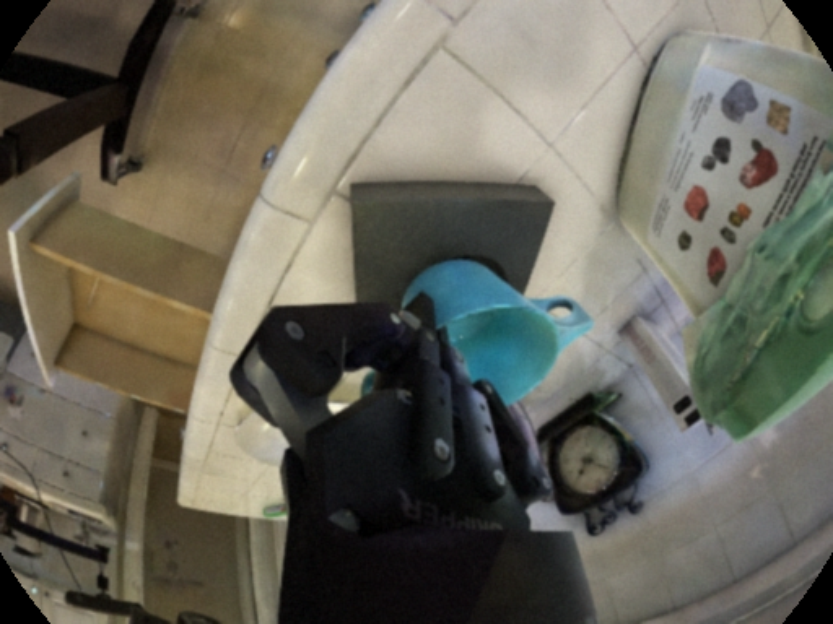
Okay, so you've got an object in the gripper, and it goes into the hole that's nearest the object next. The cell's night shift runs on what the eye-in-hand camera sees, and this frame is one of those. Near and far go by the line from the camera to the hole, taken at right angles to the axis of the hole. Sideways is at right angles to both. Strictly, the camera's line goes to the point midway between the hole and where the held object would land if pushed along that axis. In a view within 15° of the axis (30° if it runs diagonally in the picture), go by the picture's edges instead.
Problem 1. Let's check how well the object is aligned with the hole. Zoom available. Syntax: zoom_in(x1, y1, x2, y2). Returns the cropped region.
zoom_in(270, 220, 550, 500)
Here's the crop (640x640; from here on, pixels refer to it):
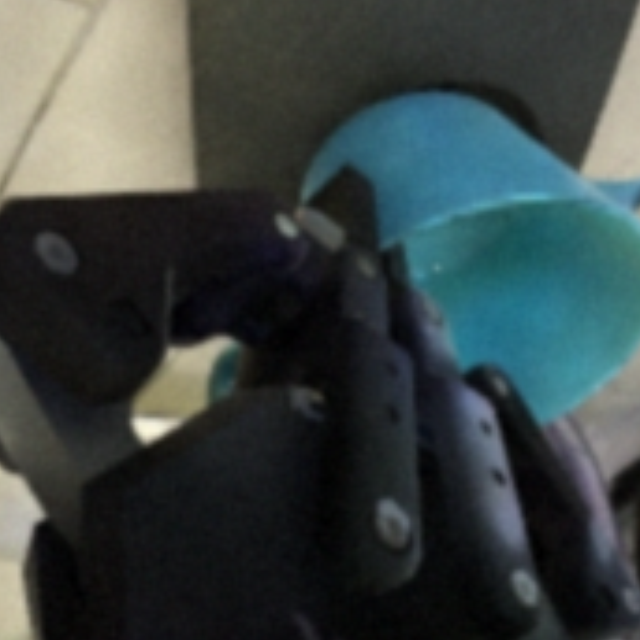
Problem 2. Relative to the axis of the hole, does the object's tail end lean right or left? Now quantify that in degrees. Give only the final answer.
0°
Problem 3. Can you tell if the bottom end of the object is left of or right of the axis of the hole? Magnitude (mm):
Left, 7 mm
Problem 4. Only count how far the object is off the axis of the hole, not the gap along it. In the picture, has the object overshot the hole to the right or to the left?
It has overshot to the left.
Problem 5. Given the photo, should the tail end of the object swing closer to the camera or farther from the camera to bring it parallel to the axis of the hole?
Farther
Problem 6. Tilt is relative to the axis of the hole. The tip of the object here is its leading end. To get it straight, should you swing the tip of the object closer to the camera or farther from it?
closer
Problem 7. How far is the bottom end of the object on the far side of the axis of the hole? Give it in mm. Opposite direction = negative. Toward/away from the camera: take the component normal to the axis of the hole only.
-17
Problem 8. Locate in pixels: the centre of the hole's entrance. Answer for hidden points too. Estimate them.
(436, 178)
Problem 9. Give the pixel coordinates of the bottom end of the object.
(413, 183)
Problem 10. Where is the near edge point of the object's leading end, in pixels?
(374, 101)
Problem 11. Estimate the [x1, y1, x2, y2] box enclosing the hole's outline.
[320, 81, 544, 258]
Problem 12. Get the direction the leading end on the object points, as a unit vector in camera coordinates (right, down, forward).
[-0.19, -0.65, 0.73]
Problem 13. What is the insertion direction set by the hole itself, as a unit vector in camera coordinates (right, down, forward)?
[-0.21, -0.69, 0.69]
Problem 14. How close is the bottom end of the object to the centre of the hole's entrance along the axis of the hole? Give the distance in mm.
14 mm
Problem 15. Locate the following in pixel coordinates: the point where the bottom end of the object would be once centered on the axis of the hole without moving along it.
(449, 208)
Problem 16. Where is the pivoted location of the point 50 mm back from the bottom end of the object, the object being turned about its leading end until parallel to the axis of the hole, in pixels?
(467, 312)
